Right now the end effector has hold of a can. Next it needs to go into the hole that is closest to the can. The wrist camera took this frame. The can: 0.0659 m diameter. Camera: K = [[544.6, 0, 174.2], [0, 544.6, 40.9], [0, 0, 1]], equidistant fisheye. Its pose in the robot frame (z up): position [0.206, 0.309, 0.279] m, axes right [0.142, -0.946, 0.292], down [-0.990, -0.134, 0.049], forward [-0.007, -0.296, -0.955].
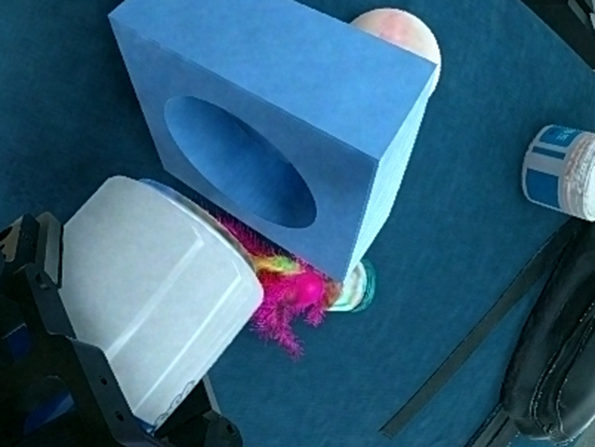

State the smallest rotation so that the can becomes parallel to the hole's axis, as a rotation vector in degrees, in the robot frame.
[-1, 0, -1]
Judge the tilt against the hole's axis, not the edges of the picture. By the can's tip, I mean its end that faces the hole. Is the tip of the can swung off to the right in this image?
No.
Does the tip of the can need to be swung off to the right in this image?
Yes.
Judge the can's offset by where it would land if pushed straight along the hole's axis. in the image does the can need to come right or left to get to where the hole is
left
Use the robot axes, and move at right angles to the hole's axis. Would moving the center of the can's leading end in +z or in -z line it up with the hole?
-z
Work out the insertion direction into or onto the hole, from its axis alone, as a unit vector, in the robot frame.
[0.71, -0.66, -0.26]
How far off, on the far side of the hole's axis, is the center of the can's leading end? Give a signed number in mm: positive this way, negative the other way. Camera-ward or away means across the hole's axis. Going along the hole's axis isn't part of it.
-10.6
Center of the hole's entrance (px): [236, 166]
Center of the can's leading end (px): [196, 227]
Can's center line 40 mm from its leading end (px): [118, 317]
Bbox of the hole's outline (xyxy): [164, 95, 316, 228]
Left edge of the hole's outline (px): [164, 106]
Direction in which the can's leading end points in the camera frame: [0.63, -0.64, 0.44]
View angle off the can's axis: 77 degrees
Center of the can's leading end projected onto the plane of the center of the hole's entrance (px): [250, 164]
